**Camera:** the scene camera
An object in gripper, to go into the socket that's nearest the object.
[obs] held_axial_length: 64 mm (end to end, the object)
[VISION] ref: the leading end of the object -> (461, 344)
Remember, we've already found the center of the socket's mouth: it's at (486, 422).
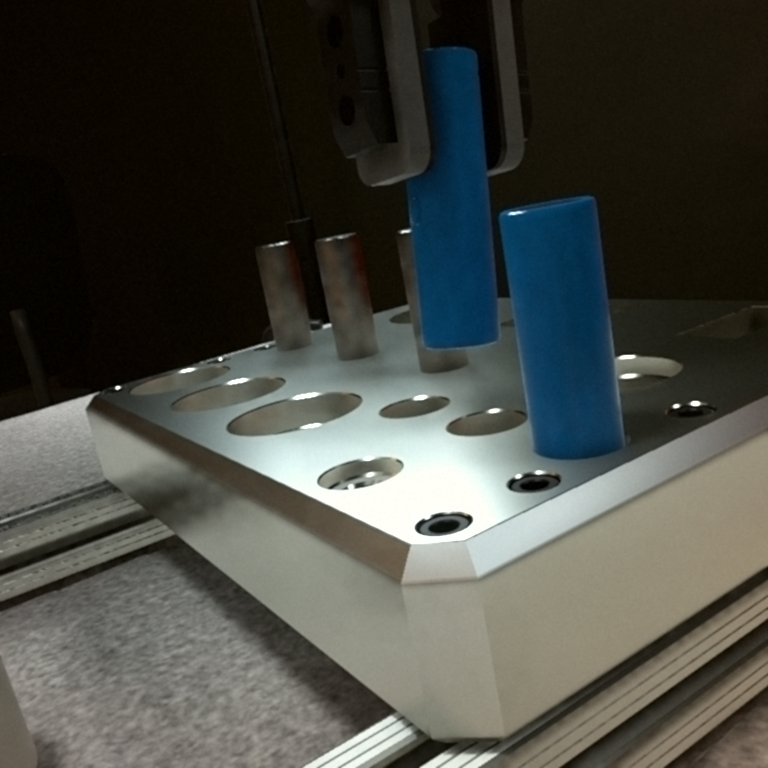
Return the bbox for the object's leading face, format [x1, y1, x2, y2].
[422, 338, 500, 350]
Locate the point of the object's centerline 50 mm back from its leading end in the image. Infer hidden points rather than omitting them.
(441, 121)
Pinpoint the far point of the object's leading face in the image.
(461, 339)
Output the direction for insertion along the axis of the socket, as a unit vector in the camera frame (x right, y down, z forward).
[0.19, 0.95, 0.23]
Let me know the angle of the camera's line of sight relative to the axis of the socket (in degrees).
73°
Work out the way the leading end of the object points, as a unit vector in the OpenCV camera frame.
[0.11, 0.98, 0.16]
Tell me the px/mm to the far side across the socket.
1.3
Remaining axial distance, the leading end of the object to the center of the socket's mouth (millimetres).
19 mm
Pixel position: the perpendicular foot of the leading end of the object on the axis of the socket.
(473, 344)
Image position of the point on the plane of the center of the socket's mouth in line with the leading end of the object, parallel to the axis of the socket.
(474, 420)
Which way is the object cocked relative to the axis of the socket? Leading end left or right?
Left
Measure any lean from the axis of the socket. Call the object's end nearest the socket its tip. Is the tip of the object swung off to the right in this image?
No.
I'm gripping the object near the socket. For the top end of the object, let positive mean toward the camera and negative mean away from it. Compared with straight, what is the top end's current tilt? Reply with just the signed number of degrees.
-5
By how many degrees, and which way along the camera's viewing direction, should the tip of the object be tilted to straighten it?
5° away from the camera
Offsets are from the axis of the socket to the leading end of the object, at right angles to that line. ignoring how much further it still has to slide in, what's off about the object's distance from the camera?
it's too far
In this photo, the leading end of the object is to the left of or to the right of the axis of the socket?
Left
